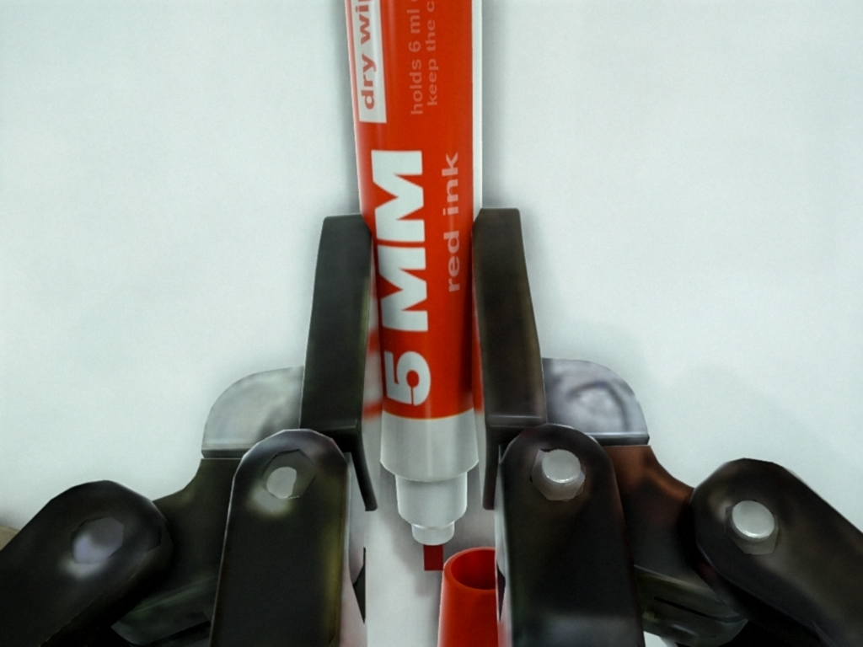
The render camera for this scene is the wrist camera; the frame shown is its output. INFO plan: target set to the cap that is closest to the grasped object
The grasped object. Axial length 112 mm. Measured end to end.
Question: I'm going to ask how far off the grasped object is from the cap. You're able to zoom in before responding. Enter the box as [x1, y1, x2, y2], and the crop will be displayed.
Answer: [320, 377, 590, 647]
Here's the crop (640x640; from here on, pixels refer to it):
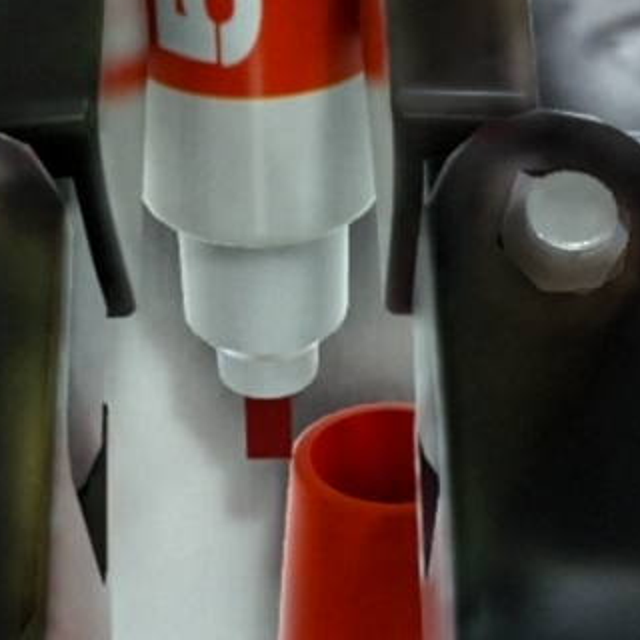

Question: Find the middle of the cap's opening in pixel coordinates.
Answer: (392, 455)

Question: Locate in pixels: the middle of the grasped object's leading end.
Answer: (270, 445)

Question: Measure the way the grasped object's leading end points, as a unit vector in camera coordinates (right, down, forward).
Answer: [0.03, 0.94, 0.34]

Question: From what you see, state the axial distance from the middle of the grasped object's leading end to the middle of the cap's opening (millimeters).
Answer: 3.2 mm

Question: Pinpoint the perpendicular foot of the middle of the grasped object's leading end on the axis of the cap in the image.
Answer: (392, 415)

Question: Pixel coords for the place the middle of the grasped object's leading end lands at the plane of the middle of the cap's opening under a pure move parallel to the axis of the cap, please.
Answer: (271, 485)

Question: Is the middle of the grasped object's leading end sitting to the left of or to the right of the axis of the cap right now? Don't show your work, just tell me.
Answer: Left

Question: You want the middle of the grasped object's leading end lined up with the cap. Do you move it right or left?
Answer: Right

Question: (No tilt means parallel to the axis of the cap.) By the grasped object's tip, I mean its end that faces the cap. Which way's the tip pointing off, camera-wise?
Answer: Away from the camera.

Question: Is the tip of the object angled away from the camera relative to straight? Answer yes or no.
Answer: yes

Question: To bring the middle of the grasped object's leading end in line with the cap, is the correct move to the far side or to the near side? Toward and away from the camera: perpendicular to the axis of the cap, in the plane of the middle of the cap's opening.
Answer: Far side

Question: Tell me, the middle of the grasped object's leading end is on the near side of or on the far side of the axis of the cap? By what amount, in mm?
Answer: Near side, 3.6 mm
